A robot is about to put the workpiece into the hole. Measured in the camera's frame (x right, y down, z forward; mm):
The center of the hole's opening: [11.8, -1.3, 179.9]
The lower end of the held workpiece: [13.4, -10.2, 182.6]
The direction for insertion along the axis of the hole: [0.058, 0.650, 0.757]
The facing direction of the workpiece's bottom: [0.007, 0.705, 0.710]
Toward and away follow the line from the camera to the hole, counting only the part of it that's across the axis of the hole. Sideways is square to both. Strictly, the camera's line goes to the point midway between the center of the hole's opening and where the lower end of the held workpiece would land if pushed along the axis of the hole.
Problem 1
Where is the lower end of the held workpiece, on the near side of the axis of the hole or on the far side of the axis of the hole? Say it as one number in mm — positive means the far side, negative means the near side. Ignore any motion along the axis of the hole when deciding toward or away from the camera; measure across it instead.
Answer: 8.6
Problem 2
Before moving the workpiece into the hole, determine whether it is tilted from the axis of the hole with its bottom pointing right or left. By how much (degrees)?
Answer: 3° left
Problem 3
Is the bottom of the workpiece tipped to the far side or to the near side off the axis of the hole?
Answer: near side
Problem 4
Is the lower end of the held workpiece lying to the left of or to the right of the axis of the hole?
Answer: right
